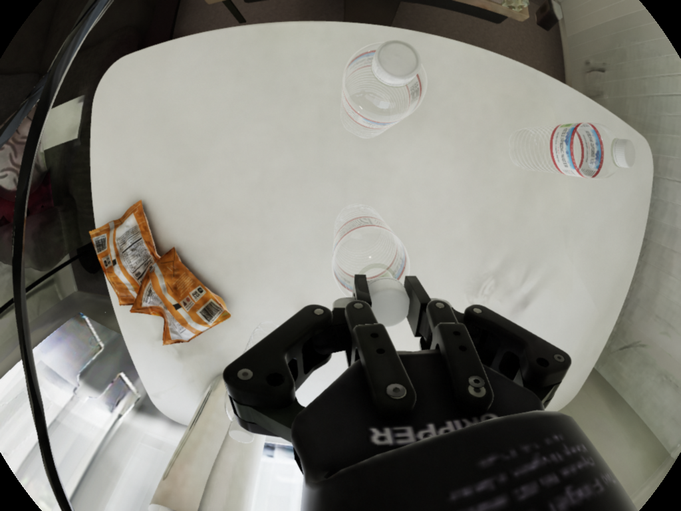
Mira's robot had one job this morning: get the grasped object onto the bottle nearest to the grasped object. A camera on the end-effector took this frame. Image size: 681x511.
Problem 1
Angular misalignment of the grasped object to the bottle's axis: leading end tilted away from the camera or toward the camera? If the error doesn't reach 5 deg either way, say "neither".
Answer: neither
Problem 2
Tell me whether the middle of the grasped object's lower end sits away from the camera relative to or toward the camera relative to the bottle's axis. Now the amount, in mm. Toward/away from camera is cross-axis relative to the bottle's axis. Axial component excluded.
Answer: Toward, 0.3 mm
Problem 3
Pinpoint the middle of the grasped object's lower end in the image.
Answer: (383, 296)
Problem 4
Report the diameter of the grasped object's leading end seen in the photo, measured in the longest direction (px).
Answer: 45 px
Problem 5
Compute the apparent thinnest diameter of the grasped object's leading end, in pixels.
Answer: 38 px
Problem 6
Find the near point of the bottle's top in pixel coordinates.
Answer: (370, 265)
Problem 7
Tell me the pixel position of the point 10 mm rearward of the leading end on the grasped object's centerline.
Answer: (386, 304)
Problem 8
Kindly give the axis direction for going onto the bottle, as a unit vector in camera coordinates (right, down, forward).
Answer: [-0.02, -0.32, 0.95]
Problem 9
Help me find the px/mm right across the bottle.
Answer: 1.4
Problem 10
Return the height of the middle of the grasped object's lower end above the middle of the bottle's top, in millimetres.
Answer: 21.5 mm
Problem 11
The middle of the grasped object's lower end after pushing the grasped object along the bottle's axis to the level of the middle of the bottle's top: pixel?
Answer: (378, 282)
